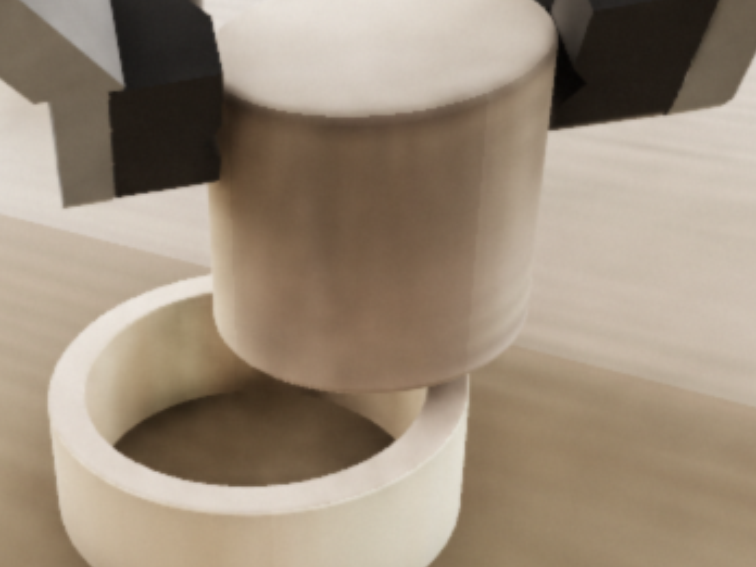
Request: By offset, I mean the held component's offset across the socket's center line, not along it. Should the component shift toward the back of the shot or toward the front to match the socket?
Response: Toward the front

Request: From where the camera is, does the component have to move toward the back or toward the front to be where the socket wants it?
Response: front

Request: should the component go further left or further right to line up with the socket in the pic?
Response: further left

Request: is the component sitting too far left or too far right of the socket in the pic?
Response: too far right
